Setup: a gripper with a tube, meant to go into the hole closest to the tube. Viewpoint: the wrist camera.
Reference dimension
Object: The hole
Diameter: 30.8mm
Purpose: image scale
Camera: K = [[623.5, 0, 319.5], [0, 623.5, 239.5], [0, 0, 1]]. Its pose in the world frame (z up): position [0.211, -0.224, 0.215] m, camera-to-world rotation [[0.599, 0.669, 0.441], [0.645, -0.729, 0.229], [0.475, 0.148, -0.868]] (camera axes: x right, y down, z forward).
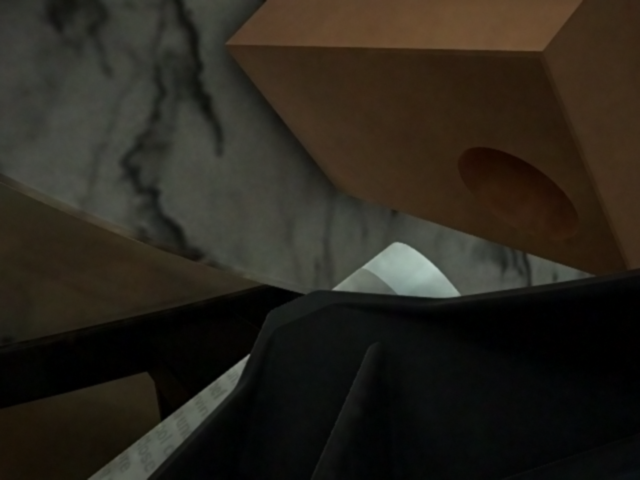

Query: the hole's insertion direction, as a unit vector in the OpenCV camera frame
[0.62, -0.75, 0.21]
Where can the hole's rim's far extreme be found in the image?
(498, 217)
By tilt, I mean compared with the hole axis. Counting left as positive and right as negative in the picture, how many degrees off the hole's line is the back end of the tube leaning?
13°
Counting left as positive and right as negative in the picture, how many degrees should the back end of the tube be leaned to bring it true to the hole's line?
-13°
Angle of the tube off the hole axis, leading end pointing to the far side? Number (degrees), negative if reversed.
2
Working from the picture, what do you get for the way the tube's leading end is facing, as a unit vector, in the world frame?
[0.16, 0.98, 0.12]
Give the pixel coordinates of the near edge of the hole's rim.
(536, 167)
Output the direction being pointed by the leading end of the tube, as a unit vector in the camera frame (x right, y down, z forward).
[0.79, -0.59, 0.20]
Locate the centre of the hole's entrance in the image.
(515, 195)
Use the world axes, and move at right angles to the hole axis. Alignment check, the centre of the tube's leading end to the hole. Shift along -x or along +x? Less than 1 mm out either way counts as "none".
+x
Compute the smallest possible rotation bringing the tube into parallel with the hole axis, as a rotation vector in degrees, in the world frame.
[-7, 0, 11]
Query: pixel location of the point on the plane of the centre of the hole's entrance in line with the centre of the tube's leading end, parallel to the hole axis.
(522, 182)
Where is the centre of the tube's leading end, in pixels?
(435, 297)
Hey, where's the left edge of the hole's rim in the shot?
(459, 156)
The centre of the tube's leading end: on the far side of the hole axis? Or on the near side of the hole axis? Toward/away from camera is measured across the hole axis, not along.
near side
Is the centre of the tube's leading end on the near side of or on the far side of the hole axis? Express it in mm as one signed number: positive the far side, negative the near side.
-7.2
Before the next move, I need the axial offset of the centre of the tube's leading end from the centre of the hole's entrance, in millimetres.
32.2
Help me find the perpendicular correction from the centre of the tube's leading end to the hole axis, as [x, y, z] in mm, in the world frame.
[4.9, 0.2, -5.3]
